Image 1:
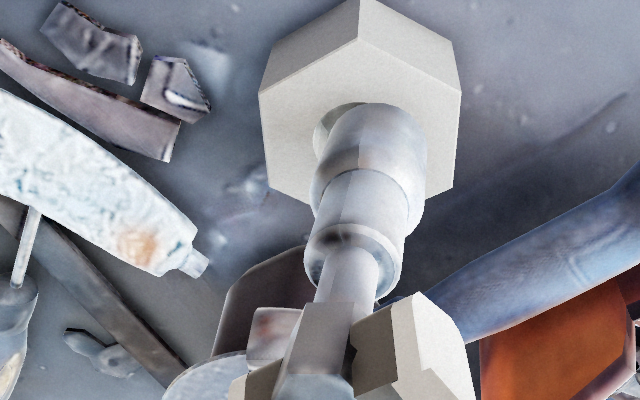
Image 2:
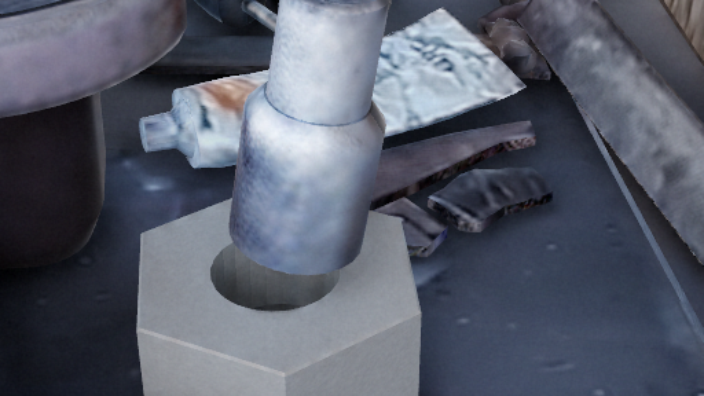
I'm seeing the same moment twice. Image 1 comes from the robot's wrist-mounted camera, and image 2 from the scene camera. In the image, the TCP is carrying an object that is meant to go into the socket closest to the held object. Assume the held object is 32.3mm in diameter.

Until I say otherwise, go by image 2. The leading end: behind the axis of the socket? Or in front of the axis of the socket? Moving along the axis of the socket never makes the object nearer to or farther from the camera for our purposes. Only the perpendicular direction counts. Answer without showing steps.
In front
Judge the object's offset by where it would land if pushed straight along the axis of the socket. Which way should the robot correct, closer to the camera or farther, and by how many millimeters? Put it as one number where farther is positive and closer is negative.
+10.2 mm
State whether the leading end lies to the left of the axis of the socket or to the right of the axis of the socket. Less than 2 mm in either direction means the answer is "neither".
Right
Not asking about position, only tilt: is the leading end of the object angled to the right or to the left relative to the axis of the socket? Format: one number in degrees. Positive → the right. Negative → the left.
-9
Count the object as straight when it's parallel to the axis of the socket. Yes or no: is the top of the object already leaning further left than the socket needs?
no
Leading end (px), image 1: [377, 148]
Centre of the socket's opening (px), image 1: [358, 143]
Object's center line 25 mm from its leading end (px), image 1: [369, 185]
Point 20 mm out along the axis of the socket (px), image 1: [357, 175]
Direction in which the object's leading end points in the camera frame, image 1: [0.17, -0.50, 0.85]
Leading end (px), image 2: [295, 236]
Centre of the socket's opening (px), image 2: [275, 269]
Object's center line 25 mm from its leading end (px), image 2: [309, 148]
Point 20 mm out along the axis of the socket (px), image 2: [273, 205]
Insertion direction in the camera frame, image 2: [0.00, 0.82, 0.57]
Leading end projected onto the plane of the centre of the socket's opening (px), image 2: [297, 294]
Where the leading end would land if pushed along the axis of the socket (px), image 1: [377, 120]
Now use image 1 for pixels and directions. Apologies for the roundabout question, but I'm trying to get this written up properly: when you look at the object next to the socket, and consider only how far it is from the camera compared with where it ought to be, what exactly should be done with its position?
Move it farther from the camera
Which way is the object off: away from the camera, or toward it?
toward
